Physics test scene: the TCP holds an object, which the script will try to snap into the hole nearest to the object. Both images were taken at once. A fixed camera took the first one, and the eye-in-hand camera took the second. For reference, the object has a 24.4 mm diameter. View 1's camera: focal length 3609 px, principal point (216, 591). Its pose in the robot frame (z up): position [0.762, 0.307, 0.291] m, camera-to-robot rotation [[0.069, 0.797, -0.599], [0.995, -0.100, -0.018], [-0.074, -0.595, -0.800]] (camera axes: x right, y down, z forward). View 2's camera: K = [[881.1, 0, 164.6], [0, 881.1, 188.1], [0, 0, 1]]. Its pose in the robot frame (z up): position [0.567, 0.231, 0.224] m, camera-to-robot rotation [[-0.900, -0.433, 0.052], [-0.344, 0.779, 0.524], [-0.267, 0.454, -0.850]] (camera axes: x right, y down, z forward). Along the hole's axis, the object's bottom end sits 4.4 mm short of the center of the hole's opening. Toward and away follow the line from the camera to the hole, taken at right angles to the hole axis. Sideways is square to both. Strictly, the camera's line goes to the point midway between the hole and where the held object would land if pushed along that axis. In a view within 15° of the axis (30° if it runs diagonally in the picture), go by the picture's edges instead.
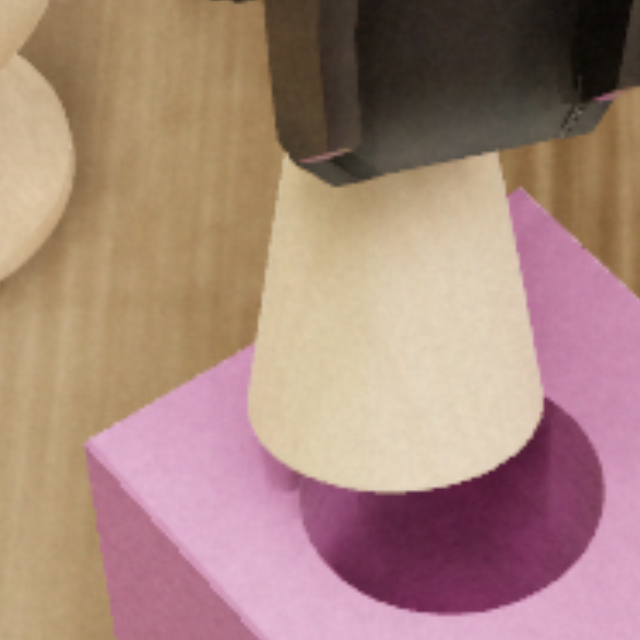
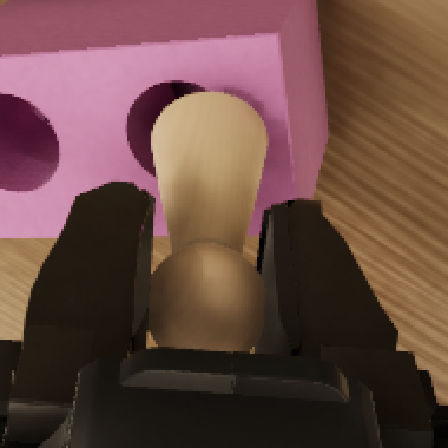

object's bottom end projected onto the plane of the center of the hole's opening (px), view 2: (213, 133)
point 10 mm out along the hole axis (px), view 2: (169, 155)
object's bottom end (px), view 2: (209, 141)
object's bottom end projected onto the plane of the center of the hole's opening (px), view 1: (396, 437)
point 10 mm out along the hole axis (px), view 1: (448, 413)
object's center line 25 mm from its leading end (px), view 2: (207, 213)
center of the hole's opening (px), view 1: (451, 491)
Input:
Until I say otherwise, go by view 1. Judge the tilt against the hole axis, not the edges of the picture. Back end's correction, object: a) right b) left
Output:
b
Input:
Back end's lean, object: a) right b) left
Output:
a
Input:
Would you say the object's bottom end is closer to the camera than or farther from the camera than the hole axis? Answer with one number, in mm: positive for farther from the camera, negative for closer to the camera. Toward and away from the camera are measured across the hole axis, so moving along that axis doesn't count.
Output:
+5.9
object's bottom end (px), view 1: (395, 404)
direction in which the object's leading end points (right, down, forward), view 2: [0.05, -0.58, 0.81]
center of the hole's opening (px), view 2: (181, 135)
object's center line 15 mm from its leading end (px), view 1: (392, 251)
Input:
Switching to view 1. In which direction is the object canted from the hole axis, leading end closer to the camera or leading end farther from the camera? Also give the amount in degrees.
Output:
14° closer
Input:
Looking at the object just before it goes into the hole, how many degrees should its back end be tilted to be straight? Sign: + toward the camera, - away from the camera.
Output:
+14°
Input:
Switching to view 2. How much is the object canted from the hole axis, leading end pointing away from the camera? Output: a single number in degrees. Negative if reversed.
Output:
-1
